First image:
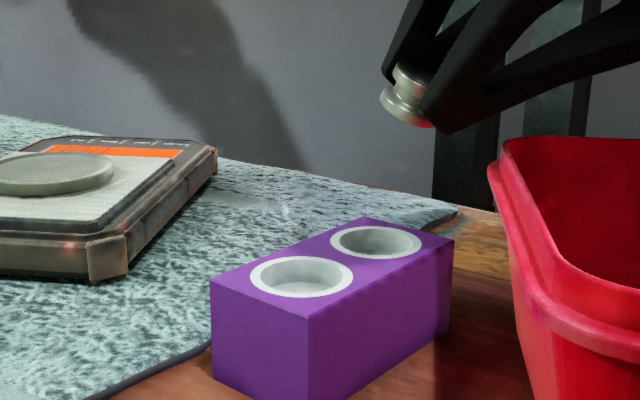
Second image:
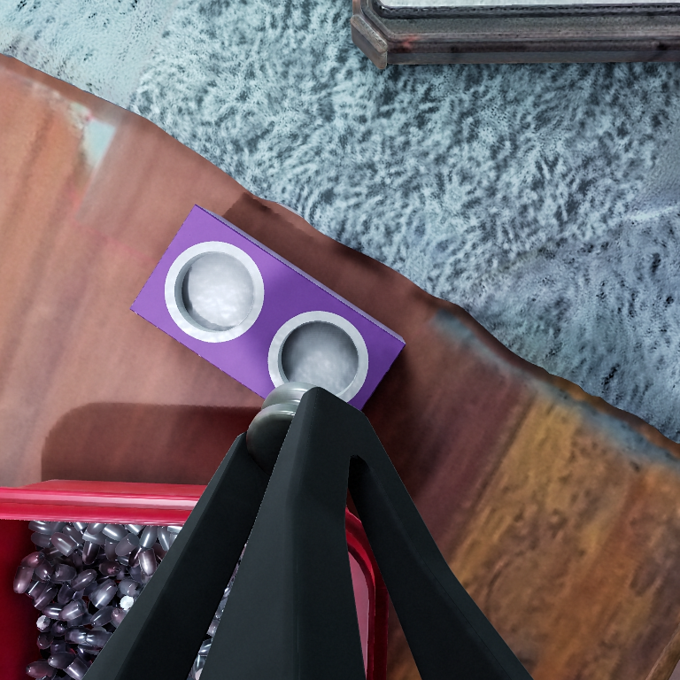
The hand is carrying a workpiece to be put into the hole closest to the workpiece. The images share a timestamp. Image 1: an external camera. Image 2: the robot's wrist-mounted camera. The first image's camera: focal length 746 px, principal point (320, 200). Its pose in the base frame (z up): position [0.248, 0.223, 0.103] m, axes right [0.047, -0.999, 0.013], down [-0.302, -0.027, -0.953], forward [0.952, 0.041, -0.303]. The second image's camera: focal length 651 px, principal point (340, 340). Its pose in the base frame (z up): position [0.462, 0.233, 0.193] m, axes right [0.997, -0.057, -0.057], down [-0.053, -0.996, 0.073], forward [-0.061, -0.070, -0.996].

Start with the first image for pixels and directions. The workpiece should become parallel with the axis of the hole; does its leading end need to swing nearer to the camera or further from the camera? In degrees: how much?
nearer, 11°
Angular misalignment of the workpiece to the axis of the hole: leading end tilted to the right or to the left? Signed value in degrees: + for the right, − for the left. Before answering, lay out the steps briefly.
Leading end at (407, 111)
10 mm back along its center line: (424, 79)
If it were straight, that would be at (409, 74)
The difference has a component of 15.3 px to the right
At about 3.85 px/mm, that's 15.3 / 3.85 = 4.0 mm
Its tail end leans asin(4.0 / 10) = 24° that way, so its leading end points to the left
Answer: -24
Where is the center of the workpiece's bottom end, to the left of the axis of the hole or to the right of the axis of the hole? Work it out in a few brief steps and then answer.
Leading end at (407, 111), hole at (375, 241)
Gap along the axis ≈ 37.2 mm
Pushed straight in, it lands at (401, 241)
Its miss has a component of 25.6 px to the right
Scale that way ≈ 3.56 px/mm
Offset = 25.6 / 3.56 = 7.2 mm
Answer: right
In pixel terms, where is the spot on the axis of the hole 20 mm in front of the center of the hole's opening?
(378, 173)
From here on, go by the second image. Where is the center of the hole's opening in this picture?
(317, 361)
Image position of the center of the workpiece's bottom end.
(304, 417)
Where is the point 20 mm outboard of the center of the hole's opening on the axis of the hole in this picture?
(309, 370)
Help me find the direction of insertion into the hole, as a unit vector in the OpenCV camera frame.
[0.06, -0.07, 1.00]
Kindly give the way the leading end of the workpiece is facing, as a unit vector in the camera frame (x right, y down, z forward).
[0.23, -0.46, 0.86]
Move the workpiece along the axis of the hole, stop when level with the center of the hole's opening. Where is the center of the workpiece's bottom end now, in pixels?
(320, 389)
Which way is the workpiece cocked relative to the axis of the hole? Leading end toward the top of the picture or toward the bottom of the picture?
up
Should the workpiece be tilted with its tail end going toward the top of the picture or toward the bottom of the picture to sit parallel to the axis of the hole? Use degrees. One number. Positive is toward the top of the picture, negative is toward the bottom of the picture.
+23
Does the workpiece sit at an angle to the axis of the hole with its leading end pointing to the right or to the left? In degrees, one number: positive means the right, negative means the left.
+10
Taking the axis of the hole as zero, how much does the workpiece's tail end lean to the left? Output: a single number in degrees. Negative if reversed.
+10
